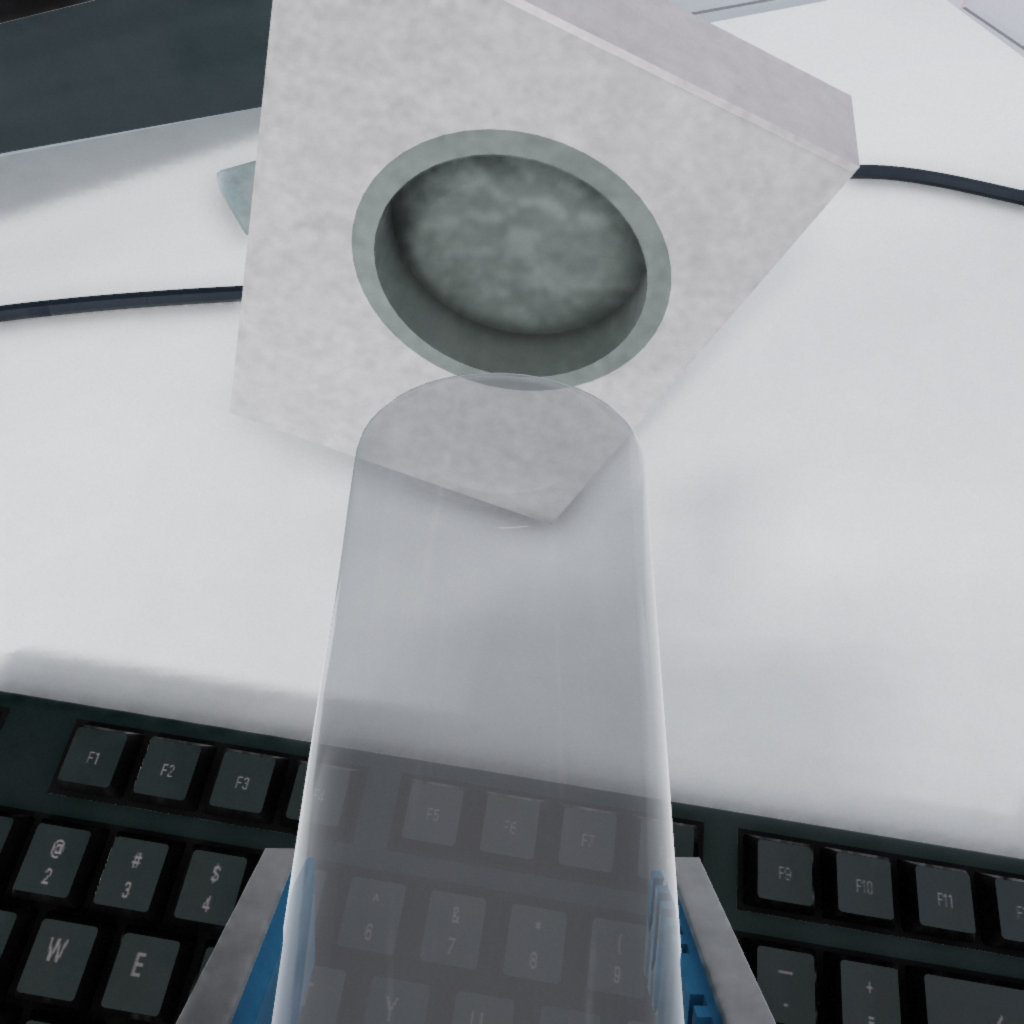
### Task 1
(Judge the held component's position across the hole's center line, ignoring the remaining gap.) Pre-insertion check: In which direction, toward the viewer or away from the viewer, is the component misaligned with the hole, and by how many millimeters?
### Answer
Away from the viewer, 13 mm

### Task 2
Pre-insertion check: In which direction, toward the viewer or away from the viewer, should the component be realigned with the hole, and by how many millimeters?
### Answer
Toward the viewer, 13 mm

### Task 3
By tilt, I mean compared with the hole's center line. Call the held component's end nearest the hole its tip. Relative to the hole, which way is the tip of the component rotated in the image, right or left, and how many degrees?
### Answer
Left, 8.4 degrees

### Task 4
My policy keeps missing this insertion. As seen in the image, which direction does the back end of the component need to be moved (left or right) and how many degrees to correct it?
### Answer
Left, 8.4 degrees

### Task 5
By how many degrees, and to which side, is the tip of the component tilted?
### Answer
8.4° to the left

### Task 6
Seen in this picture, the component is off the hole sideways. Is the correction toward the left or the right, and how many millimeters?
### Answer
Toward the left, 7 mm

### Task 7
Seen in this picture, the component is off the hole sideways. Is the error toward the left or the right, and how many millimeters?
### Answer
Toward the right, 7 mm

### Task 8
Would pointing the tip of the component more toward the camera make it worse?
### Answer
Yes

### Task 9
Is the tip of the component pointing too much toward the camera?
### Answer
Yes

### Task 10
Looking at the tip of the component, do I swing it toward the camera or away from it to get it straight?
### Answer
Away
